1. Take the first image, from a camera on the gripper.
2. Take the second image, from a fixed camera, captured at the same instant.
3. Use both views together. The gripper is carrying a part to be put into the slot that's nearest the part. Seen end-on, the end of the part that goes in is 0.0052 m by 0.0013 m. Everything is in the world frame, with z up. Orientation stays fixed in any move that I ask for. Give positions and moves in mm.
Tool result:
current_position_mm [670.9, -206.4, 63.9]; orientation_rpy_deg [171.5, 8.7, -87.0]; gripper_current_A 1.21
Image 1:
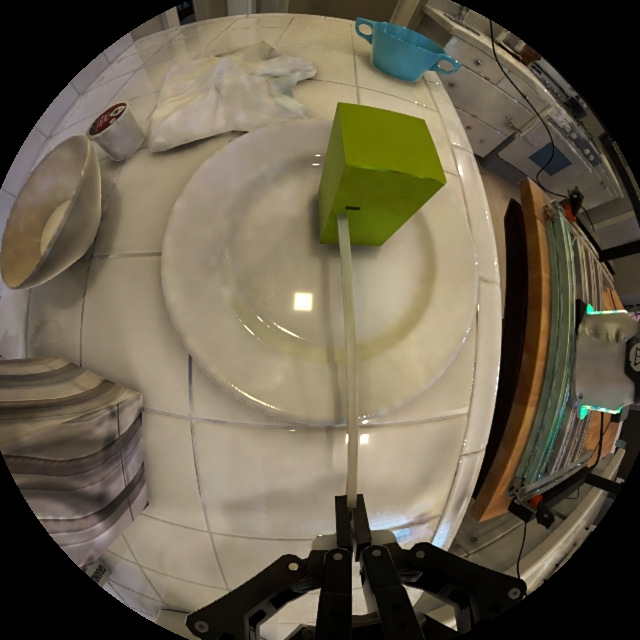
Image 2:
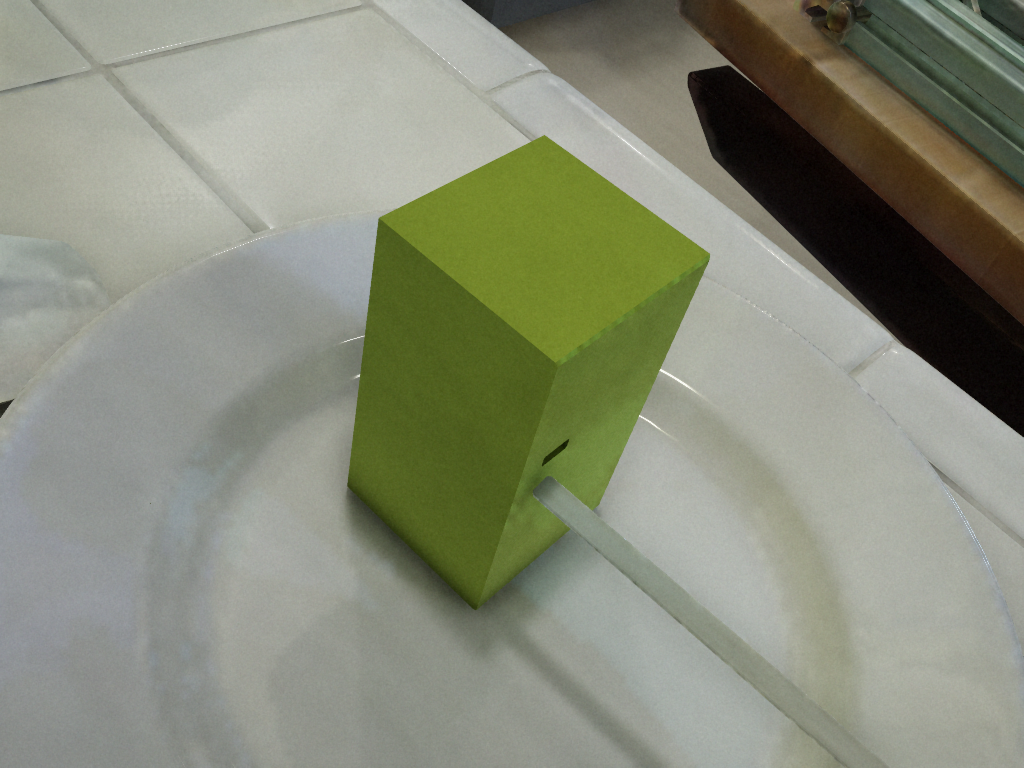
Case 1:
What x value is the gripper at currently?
670.9

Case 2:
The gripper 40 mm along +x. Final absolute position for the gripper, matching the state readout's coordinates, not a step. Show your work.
Now at [670.9, -206.4, 63.9]
Move by [40.0, 0.0, 0.0]
x: 670.9 + 40.0 = 710.9
y: -206.4 + 0.0 = -206.4
z: 63.9 + 0.0 = 63.9
Answer: [710.9, -206.4, 63.9]
